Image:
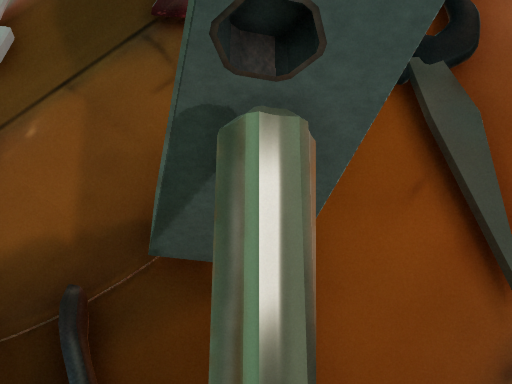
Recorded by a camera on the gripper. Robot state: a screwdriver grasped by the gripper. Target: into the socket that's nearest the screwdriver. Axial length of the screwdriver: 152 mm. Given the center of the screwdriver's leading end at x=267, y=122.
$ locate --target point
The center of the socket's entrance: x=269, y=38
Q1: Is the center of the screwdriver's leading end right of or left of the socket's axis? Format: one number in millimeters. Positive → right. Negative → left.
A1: -1
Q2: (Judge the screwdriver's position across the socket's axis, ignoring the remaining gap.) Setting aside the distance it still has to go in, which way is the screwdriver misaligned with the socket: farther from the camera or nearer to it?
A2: Farther
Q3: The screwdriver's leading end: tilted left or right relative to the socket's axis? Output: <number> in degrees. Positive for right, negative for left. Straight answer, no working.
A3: +0.9
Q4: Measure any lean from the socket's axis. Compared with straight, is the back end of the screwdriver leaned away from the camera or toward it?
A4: Away from the camera
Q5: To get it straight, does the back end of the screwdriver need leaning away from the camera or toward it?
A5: Toward the camera
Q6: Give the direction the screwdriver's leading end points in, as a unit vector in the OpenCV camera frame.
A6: [0.01, -0.90, 0.43]
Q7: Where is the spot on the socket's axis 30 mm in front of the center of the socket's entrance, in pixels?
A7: x=272, y=180
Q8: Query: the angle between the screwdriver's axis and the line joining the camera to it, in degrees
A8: 58.1 deg
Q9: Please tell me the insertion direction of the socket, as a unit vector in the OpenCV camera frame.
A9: [0.00, -0.82, 0.57]
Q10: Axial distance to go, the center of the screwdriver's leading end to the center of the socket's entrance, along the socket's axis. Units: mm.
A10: 15 mm
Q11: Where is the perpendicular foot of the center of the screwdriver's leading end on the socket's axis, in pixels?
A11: x=270, y=102
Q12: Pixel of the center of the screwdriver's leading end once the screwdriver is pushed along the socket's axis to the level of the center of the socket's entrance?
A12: x=266, y=58
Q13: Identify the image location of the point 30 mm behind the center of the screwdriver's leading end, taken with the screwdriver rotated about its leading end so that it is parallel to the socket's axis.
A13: x=270, y=290
